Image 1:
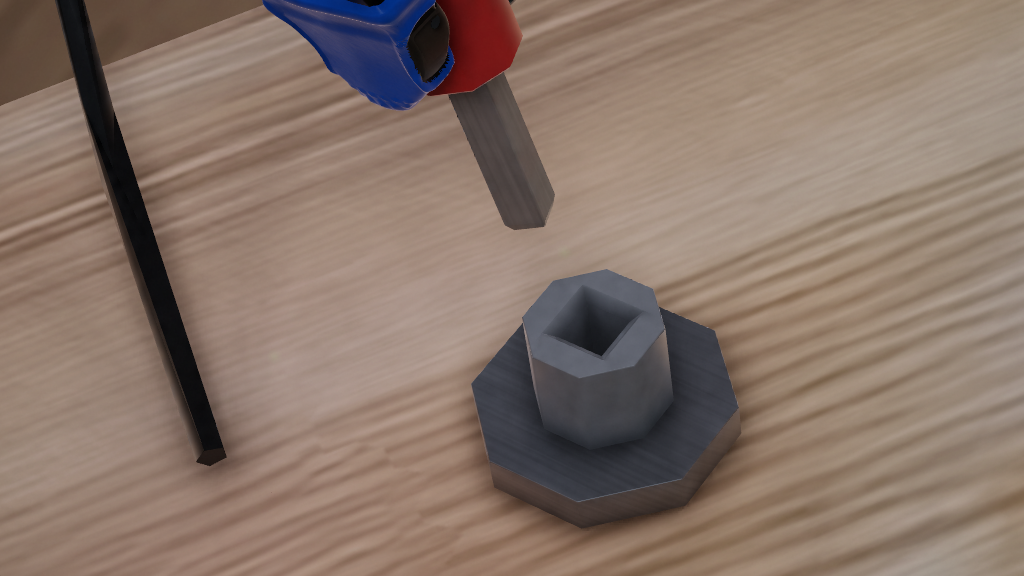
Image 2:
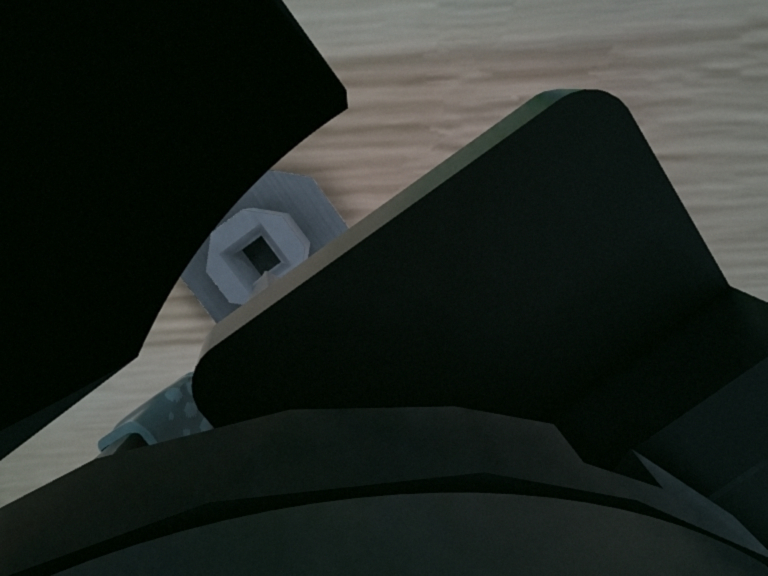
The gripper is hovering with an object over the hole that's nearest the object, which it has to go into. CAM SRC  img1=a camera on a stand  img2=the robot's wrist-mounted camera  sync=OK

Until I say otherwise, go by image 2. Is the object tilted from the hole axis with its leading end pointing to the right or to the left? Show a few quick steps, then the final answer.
Leading end at [271, 289]
10 mm back along its center line: [273, 306]
If it were straight, that would be at [266, 295]
The difference has a component of 7.4 px to the right
At about 4.82 px/mm, that's 7.4 / 4.82 = 1.5 mm
Its tail end leans asin(1.5 / 10) = 9° that way, so its leading end points to the left
Answer: Left
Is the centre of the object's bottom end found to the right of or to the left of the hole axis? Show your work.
Leading end at [271, 289], hole at [255, 259]
Gap along the axis ≈ 25.7 mm
Pushed straight in, it lands at [282, 276]
Its miss has a component of 26.4 px to the right
Scale that way ≈ 3.96 px/mm
Offset = 26.4 / 3.96 = 6.7 mm
Answer: Right
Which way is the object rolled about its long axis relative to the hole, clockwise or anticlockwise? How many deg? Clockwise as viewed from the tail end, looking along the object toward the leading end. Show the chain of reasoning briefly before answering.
Across its leading end, its midline runs from [257, 281] to [285, 297]
Matched to the hole, that would run from [261, 277] to [281, 301]
So it's rolled about 22° anticlockwise
Answer: Anticlockwise, 22°
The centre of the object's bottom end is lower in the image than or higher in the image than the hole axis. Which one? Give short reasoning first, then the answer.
Leading end at [271, 289], hole at [255, 259]
Gap along the axis ≈ 25.7 mm
Pushed straight in, it lands at [282, 276]
Its miss has a component of 17.4 px toward the bottom of the picture
Scale that way ≈ 3.93 px/mm
Offset = 17.4 / 3.93 = 4.4 mm
Answer: Lower
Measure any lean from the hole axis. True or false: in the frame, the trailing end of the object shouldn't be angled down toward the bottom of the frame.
True
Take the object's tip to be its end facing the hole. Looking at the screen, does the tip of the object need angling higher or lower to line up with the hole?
Lower
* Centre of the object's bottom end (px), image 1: [533, 218]
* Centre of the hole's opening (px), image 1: [593, 322]
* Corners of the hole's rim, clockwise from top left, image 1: [583, 287], [640, 311], [602, 357], [546, 332]
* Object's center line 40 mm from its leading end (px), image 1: [454, 33]
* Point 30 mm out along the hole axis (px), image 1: [576, 205]
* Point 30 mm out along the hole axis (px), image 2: [237, 271]
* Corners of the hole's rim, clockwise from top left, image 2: [222, 254], [260, 226], [289, 264], [251, 292]
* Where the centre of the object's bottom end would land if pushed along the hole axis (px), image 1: [549, 317]
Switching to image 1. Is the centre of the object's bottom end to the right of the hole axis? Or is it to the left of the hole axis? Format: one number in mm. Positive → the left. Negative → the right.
+7.5
